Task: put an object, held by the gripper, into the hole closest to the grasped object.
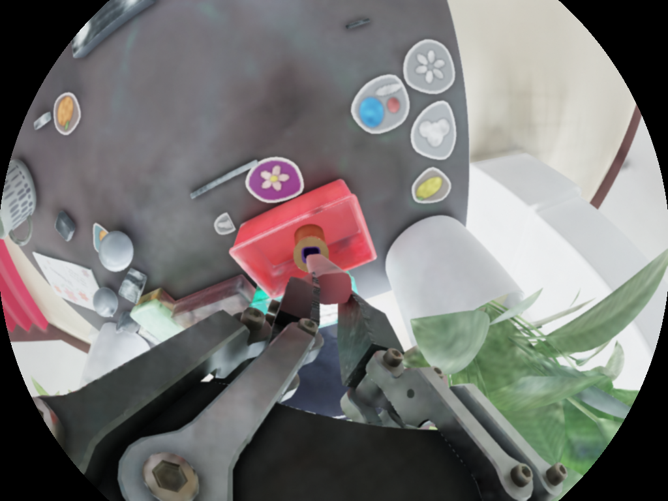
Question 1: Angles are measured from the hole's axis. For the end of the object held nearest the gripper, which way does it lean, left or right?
right

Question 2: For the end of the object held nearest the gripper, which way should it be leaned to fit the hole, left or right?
left

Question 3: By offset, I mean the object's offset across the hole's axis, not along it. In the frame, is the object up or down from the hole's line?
It's down from the line in the frame.

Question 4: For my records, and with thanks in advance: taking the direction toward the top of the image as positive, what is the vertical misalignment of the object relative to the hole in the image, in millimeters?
-3.8 mm
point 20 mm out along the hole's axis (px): (310, 257)
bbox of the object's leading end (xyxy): [306, 253, 323, 269]
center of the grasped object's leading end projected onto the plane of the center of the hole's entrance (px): (314, 258)
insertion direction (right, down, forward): [-0.08, -0.11, 0.99]

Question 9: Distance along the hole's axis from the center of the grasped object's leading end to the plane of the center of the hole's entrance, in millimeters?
Unclear from nearly end-on: about 3 to 29 mm. A side view would help.

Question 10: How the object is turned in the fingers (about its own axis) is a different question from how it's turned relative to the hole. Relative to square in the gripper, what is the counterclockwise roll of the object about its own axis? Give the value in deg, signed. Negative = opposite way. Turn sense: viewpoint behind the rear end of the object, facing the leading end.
28
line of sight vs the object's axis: 7°

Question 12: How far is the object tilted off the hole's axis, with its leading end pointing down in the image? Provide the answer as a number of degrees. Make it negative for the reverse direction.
3

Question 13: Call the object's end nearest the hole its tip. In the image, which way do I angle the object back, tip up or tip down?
Tip up
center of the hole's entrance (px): (311, 255)
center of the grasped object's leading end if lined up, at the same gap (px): (310, 257)
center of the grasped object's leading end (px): (314, 261)
